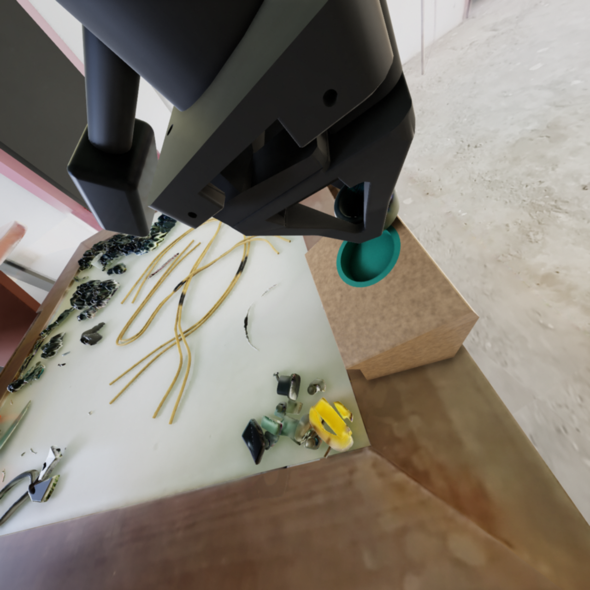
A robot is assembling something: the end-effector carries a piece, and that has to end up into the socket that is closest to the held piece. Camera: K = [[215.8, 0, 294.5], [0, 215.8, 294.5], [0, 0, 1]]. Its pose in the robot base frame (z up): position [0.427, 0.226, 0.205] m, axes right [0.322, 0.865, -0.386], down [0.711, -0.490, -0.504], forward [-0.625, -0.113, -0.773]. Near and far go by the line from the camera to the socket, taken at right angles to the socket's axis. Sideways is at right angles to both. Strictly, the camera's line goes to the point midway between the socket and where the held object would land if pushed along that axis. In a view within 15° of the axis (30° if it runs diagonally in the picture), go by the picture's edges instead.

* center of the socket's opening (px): (364, 253)
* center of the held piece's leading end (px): (369, 213)
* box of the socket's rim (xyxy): [340, 226, 394, 281]
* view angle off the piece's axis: 39.2 degrees
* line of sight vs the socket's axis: 37.5 degrees
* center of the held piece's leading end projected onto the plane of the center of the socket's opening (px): (373, 217)
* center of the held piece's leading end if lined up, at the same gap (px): (360, 251)
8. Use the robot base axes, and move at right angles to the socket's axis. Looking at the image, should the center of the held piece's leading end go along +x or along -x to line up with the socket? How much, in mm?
15.9 mm +x
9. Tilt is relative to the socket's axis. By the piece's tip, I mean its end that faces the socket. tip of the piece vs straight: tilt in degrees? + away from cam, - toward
+5.6°
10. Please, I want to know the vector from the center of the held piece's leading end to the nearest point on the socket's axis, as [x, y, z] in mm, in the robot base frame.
[15.9, -16.8, -8.7]
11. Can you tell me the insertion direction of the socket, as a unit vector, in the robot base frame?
[-0.02, 0.44, -0.90]
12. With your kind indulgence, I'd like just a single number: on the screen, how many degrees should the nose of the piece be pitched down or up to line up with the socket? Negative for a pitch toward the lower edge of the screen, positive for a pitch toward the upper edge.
+8.9°
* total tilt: 10.5 degrees
